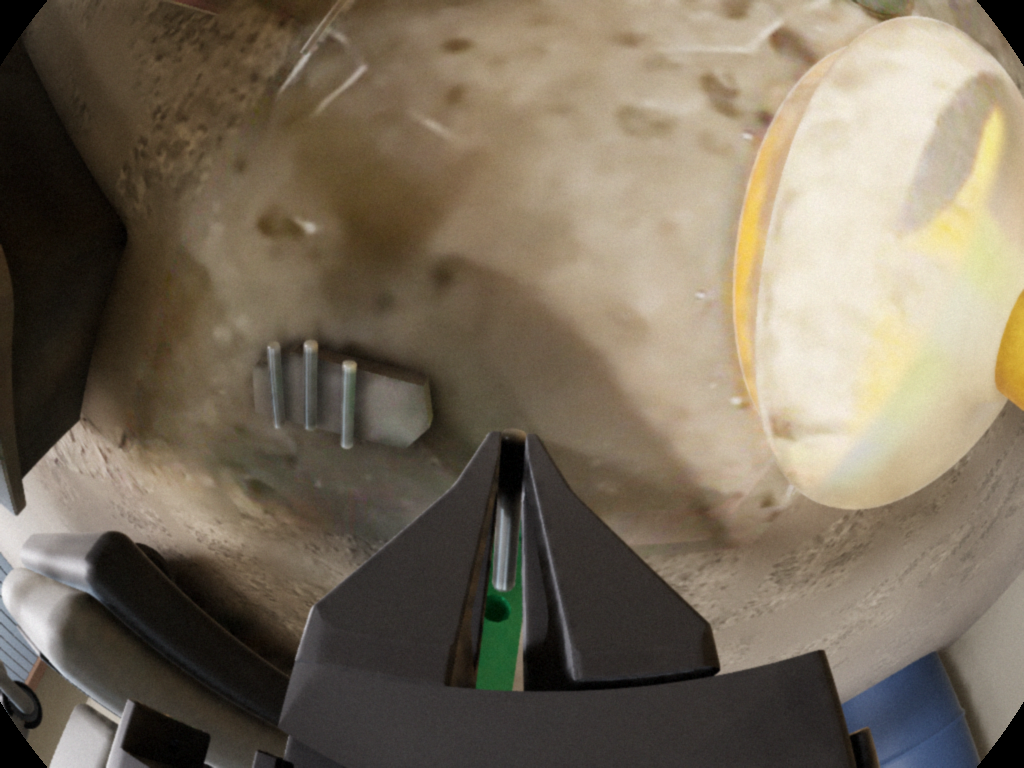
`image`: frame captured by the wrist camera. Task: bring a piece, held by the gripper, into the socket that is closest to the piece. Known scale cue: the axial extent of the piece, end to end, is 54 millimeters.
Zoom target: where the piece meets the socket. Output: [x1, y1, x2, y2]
[420, 480, 600, 660]
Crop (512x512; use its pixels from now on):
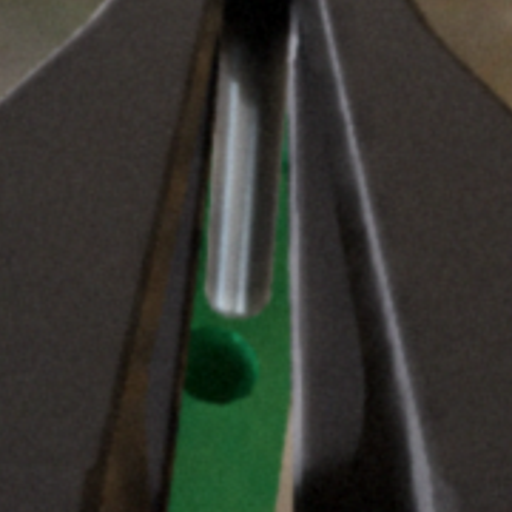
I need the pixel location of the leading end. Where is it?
[237, 305]
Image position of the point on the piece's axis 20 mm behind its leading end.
[247, 160]
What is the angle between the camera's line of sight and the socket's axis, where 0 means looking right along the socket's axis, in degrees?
30.9°
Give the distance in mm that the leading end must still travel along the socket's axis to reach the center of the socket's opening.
15 mm
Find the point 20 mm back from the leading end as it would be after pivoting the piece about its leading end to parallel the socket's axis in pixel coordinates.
[280, 207]
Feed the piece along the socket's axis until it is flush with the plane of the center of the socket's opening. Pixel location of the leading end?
[210, 365]
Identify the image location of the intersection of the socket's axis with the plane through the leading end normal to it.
[242, 304]
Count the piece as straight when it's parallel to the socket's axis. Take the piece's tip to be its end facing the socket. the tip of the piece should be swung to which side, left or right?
left
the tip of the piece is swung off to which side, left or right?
right
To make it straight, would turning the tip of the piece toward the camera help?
No
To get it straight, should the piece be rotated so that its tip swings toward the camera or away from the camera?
Away from the camera
